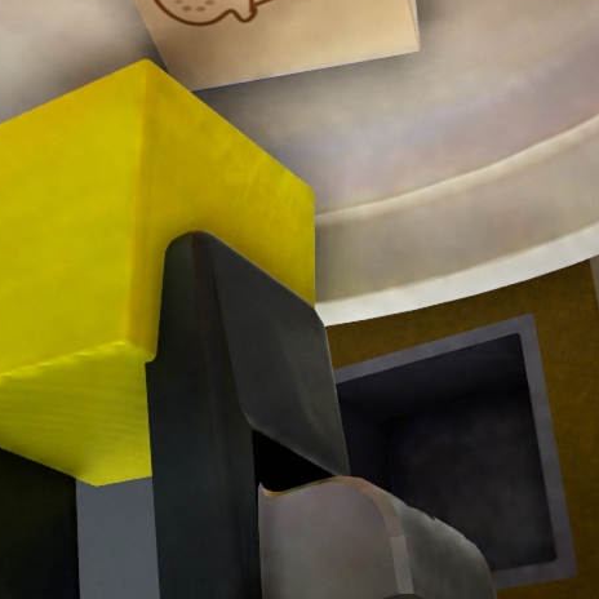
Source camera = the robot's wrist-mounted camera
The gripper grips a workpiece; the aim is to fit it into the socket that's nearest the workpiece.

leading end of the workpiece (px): (205, 340)
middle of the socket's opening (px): (429, 464)
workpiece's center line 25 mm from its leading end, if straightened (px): (52, 256)
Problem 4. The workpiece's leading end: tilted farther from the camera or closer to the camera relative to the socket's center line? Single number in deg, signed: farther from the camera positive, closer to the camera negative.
0
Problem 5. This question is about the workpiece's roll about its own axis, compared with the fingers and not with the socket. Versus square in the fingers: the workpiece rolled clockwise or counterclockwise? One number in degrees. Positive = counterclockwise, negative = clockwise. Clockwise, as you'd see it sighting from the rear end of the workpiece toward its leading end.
-11
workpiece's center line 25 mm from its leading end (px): (53, 253)
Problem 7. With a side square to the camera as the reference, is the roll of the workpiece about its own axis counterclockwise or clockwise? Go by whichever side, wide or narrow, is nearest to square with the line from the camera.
counterclockwise
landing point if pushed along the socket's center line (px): (418, 457)
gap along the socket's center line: 50 mm
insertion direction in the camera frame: [0.63, 0.40, 0.67]
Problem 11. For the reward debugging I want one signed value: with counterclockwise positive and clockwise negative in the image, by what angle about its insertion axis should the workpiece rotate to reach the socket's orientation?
3°
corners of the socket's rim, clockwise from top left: (325, 386), (519, 331), (557, 561), (340, 597)
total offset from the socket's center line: 2 mm
